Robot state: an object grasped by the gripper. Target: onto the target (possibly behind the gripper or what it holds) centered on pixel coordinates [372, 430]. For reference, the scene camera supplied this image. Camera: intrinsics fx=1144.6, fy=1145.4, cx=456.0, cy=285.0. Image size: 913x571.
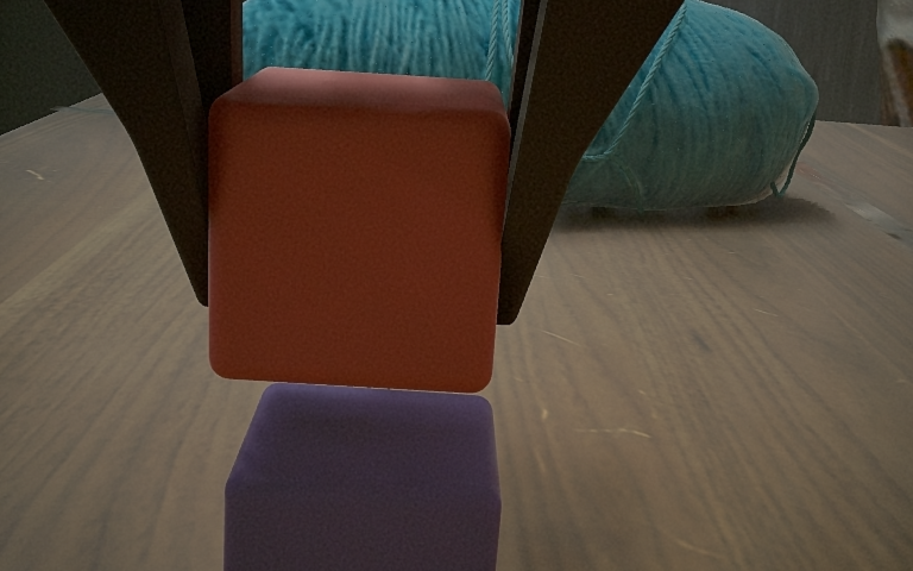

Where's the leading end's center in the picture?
(360, 344)
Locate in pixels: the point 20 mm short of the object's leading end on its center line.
(365, 225)
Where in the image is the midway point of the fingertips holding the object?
(360, 300)
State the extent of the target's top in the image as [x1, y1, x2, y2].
[226, 377, 499, 495]
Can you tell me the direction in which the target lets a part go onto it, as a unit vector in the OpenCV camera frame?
[-0.07, 0.95, 0.29]
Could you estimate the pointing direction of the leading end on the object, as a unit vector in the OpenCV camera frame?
[-0.06, 0.96, 0.29]
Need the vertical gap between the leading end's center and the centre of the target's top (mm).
14.1
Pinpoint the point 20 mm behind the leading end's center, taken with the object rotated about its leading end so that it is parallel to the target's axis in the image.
(366, 225)
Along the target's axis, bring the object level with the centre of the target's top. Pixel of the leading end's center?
(356, 424)
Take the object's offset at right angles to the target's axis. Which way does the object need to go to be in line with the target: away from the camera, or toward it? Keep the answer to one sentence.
It needs to go toward the camera.
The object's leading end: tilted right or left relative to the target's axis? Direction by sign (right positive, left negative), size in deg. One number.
1
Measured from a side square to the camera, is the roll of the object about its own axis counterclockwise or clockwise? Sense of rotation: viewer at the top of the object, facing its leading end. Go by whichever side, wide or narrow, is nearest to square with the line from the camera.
clockwise
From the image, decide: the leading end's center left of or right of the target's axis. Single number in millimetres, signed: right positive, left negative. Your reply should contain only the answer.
-2.7
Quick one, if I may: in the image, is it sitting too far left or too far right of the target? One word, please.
left
